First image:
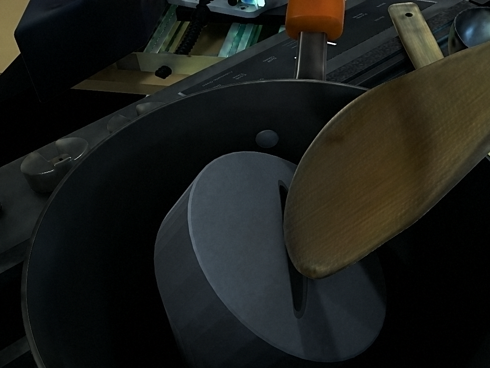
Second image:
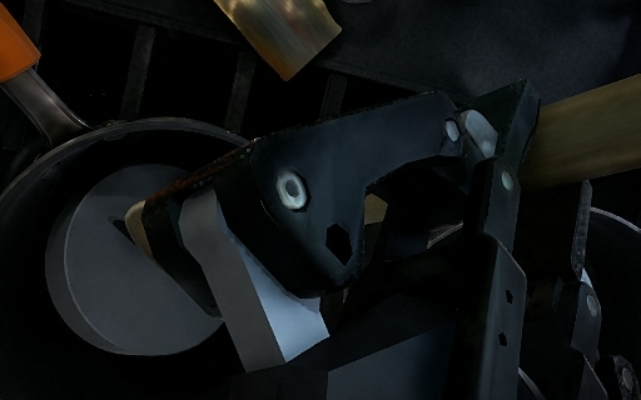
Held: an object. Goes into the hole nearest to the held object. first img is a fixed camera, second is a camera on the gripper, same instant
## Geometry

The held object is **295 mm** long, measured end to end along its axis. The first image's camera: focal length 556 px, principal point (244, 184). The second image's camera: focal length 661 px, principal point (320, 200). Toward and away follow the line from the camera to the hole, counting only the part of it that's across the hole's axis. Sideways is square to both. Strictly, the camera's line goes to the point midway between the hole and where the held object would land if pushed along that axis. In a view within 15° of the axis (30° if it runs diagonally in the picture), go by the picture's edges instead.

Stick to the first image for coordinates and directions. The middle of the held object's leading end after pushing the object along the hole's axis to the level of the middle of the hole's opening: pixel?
(287, 236)

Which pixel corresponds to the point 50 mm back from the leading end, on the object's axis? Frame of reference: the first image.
(382, 166)

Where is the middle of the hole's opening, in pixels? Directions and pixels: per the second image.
(162, 257)

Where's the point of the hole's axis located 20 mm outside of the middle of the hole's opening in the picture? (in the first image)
(326, 217)

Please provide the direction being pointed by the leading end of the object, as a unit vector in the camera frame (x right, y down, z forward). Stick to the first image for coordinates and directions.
[-0.59, 0.52, 0.62]

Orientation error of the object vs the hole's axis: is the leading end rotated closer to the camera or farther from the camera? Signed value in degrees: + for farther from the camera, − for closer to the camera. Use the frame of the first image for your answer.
-1.5

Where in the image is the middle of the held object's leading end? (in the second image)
(154, 258)

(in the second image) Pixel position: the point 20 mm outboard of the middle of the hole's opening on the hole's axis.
(181, 252)

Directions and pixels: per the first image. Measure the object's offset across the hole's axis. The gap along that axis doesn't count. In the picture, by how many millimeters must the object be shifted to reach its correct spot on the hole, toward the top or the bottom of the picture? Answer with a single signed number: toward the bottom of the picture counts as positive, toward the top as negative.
+4.6 mm

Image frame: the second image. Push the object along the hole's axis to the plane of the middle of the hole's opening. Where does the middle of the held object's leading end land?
(153, 258)

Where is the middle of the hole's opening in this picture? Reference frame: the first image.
(295, 244)

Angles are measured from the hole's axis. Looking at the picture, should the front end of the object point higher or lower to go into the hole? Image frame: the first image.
lower

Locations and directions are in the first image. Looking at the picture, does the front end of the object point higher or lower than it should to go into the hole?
higher

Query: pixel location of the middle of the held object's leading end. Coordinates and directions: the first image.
(288, 235)
